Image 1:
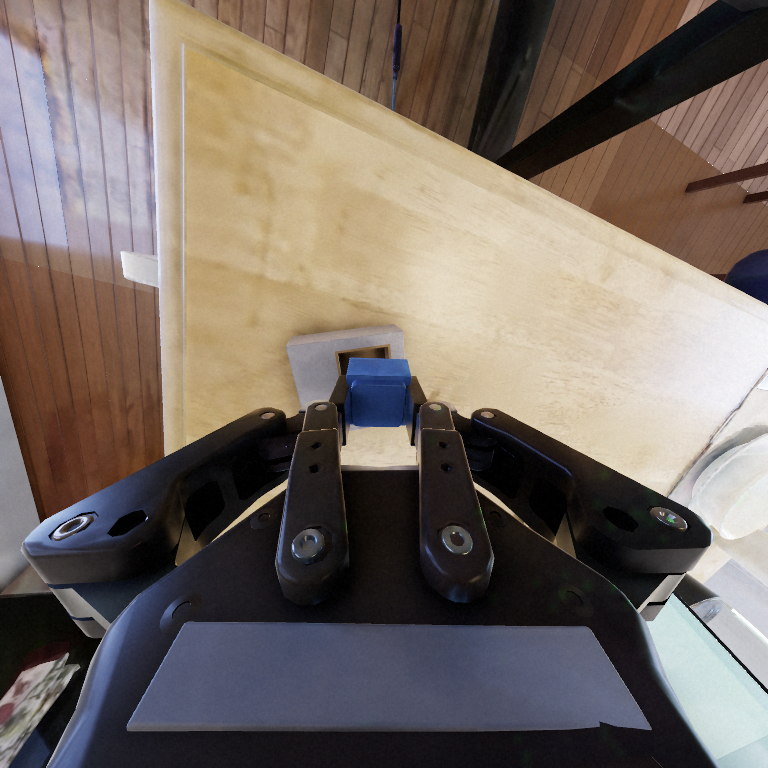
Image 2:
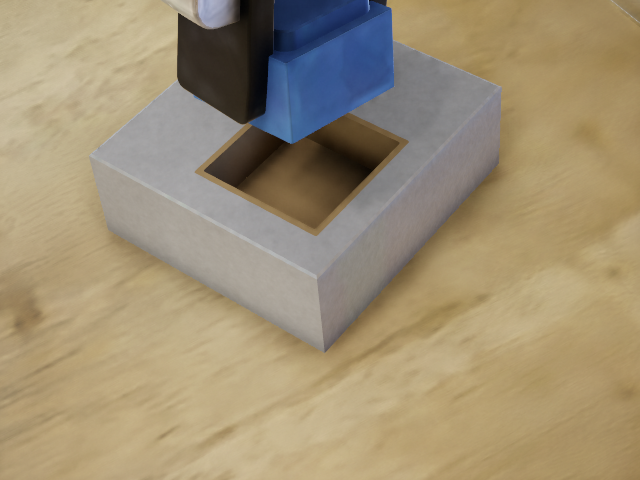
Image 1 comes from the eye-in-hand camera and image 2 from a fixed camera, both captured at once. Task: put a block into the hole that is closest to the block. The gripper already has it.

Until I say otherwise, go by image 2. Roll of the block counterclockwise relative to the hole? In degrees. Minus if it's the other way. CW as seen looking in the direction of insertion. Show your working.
Across its leading end, its midline runs from x=240, y=120 to x=343, y=65
Matched to the hole, that would run from x=247, y=123 to x=337, y=62
So it's rolled about 7° clockwise
Answer: -7
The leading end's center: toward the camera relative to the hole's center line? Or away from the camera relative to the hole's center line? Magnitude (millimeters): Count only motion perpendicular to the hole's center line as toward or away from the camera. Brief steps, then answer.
Image 2: leading end at x=293, y=92, hole at x=302, y=156
Image 1: leading end at x=377, y=382, hole at x=366, y=373
Let g be the gap along the axis, d the offset away from image 2's camera, and s the offset to the right in image 2
s ≈ -0.3 mm
In image 2 it looks 14.4 mm out along the axis: 0.71 g + 0.7 d = 14.4
In image 1 it looks 4.6 mm across the axis (right is positive): -0.87 d - 0.5 s = 4.6
Solving: g = 25.3 mm, d = -5.1 mm
Answer: toward, 5.1 mm
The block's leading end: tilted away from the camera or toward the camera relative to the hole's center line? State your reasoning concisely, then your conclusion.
Leading end at x=293, y=92
20 mm back along its center line: x=287, y=9
If it were straight, that would be at x=286, y=21
The difference has a component of 13.6 px away from the camera
At about 3.02 px/mm, that's 13.6 / 3.02 = 4.5 mm
Its back end leans asin(4.5 / 20) = 13° that way, so its leading end points toward the camera
Answer: toward
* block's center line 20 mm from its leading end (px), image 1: x=378, y=403
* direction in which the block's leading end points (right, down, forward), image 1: [-0.02, -0.53, 0.85]
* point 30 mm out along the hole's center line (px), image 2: x=291, y=60
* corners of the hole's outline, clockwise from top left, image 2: x=203, y=170, x=290, y=90, x=400, y=142, x=314, y=229
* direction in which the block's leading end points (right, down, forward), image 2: [0.06, 0.82, 0.57]
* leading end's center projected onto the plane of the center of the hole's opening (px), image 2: x=302, y=172
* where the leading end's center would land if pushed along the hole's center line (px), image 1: x=371, y=368
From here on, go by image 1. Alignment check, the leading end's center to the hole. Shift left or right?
left
